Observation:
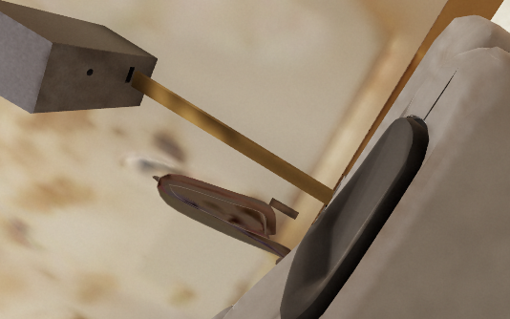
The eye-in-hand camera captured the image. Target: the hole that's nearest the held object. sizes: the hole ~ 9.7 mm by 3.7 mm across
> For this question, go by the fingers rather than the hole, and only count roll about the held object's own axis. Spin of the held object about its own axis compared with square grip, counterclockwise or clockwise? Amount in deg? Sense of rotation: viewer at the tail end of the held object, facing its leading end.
2 deg counterclockwise
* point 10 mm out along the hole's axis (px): (145, 84)
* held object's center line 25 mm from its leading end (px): (174, 103)
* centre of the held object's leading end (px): (134, 78)
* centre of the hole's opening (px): (129, 75)
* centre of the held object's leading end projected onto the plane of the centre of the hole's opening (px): (126, 73)
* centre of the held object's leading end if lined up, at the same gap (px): (138, 80)
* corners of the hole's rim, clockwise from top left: (130, 66), (134, 67), (129, 82), (124, 82)
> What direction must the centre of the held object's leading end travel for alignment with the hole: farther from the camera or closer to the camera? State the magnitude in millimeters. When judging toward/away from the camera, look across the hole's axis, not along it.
3.2 mm farther
